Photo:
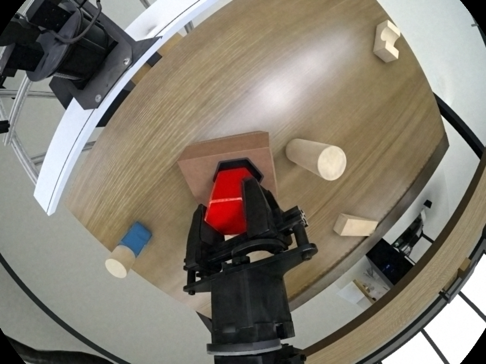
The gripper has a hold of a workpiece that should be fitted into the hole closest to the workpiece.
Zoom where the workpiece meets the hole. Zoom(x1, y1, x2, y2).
zoom(160, 130, 280, 250)
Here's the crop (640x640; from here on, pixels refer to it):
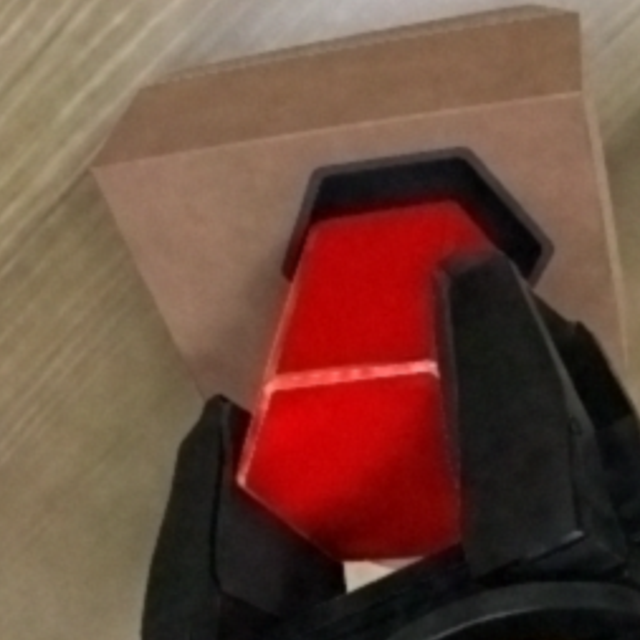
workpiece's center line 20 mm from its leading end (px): (393, 381)
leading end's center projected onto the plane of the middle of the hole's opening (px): (412, 270)
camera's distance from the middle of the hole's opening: 17.8 cm
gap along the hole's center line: 8.6 mm
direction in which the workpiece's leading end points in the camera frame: [0.07, -0.57, 0.82]
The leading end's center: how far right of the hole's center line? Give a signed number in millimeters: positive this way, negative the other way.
-0.1
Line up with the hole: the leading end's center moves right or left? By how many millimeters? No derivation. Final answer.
0.1 mm right
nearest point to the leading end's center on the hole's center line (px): (408, 292)
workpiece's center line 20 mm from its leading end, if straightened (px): (390, 389)
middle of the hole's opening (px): (414, 260)
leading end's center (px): (406, 303)
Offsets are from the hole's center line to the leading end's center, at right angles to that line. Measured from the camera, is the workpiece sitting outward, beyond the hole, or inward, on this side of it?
Outward
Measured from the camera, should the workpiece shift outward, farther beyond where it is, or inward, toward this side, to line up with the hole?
Inward
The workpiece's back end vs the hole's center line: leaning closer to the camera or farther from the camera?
closer
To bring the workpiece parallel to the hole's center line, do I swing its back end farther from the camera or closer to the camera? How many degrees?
5 degrees farther
